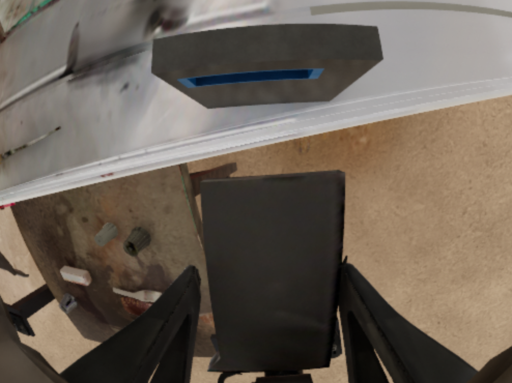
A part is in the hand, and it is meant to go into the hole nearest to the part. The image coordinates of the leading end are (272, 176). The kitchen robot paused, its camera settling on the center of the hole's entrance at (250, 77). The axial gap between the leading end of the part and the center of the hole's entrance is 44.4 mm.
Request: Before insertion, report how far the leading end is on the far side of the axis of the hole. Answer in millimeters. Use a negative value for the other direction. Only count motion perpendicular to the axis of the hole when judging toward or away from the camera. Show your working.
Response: Leading end at (272, 176), hole at (250, 77)
Gap along the axis ≈ 44.4 mm
Pushed straight in, it lands at (265, 58)
Its miss has a component of 17.8 px to the near side
Scale that way ≈ 0.73 px/mm
Offset = 17.8 / 0.73 = 24.4 mm
Final answer: -24.4
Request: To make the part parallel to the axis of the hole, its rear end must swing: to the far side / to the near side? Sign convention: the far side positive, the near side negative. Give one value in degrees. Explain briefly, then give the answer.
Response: Leading end at (272, 176)
50 mm back along its center line: (280, 293)
If it were straight, that would be at (280, 294)
The difference has a component of 1.2 px to the far side
At about 1.26 px/mm, that's 1.2 / 1.26 = 1.0 mm
Its rear end leans asin(1.0 / 50) = 1° that way, so its leading end points to the near side
Final answer: -1
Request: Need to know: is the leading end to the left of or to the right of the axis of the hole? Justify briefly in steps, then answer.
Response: Leading end at (272, 176), hole at (250, 77)
Gap along the axis ≈ 44.4 mm
Pushed straight in, it lands at (265, 58)
Its miss has a component of 15.6 px right
Scale that way ≈ 2.35 px/mm
Offset = 15.6 / 2.35 = 6.6 mm
Final answer: right
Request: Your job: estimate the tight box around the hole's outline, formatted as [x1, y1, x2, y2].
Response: [186, 69, 313, 86]
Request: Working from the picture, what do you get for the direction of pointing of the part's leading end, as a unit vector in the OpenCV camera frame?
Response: [-0.07, -1.00, -0.03]
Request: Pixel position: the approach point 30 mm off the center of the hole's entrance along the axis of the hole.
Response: (253, 140)
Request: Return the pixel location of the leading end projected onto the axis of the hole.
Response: (255, 171)
